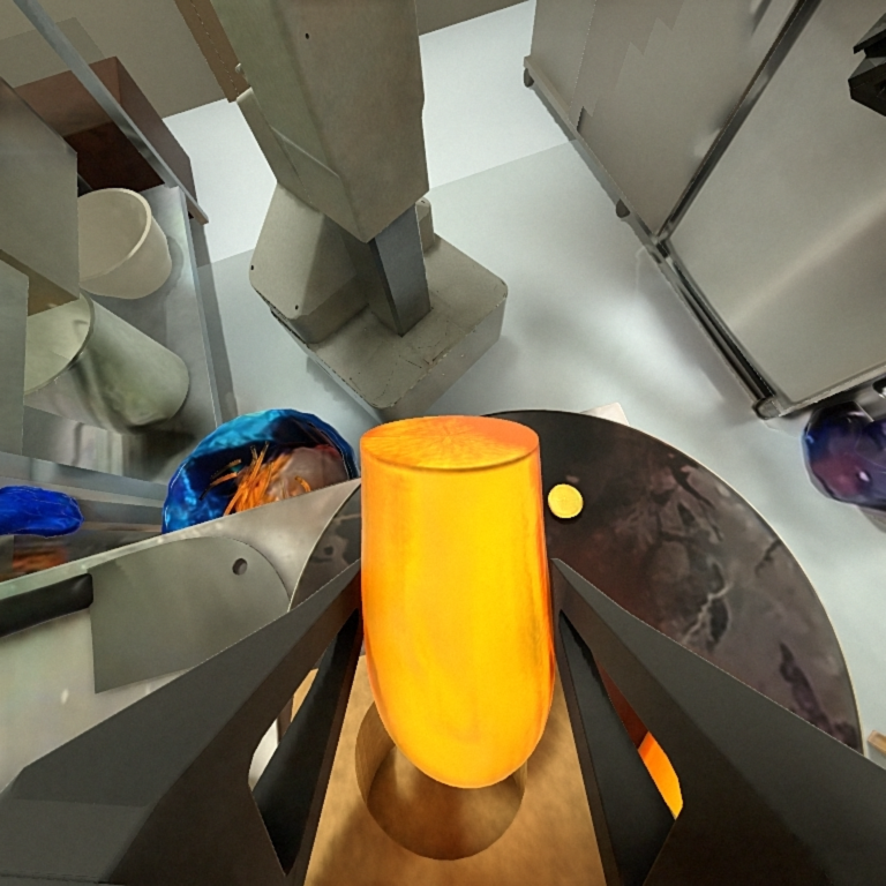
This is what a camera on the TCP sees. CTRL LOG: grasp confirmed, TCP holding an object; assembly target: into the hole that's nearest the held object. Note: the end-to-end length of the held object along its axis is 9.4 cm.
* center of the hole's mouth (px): [438, 743]
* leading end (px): [460, 703]
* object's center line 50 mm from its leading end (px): [454, 579]
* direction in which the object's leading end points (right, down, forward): [0.05, 0.95, 0.30]
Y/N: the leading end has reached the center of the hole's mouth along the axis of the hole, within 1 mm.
no
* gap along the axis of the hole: 24.8 mm
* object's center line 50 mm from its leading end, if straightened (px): [455, 578]
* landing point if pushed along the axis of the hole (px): [462, 754]
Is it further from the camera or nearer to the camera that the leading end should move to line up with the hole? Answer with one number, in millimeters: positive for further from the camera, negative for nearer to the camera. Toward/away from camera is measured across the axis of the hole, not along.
3.9
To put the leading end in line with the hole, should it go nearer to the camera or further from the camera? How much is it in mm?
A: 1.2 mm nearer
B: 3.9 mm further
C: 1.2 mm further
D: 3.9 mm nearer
B
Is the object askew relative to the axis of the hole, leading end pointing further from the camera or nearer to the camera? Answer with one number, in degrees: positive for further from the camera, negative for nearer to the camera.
1
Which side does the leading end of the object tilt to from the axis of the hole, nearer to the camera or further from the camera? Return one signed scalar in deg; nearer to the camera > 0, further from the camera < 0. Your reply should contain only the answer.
-1
